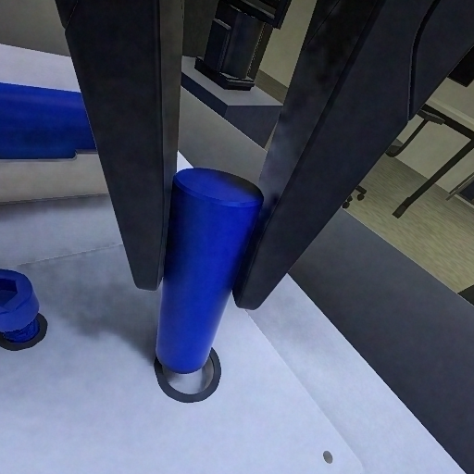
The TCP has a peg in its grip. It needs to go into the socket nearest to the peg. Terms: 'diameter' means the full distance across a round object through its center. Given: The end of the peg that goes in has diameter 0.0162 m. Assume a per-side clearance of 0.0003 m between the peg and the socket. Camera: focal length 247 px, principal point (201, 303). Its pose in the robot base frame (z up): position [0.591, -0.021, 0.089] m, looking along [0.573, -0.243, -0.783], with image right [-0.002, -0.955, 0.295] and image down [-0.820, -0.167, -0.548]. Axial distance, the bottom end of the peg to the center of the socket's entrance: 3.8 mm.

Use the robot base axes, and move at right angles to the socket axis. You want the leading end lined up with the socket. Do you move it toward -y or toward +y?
-y
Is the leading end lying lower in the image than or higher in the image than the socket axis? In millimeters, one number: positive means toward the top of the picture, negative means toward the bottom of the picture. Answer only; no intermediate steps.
+3.0
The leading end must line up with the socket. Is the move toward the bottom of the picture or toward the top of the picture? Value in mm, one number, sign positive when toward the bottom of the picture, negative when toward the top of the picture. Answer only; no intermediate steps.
+3.0
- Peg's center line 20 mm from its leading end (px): (192, 305)
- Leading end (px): (182, 351)
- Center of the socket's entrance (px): (189, 366)
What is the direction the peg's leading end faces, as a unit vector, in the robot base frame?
[-0.19, -0.11, -0.98]
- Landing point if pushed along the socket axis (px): (179, 356)
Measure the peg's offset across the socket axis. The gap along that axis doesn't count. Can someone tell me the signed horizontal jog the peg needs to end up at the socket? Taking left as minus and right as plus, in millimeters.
+3.3 mm
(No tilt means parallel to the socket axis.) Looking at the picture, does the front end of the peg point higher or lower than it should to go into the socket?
lower
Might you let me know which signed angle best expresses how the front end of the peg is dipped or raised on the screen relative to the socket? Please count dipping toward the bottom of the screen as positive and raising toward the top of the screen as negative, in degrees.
+11°
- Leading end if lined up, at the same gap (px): (192, 361)
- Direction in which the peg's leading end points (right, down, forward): [-0.19, 0.71, 0.68]
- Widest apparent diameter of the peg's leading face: 52 px
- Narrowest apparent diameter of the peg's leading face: 43 px
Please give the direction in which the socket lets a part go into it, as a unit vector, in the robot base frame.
[0.00, 0.00, -1.00]
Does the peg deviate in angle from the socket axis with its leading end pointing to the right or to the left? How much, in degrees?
6° right
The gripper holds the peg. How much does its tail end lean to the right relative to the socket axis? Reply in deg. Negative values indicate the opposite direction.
-6
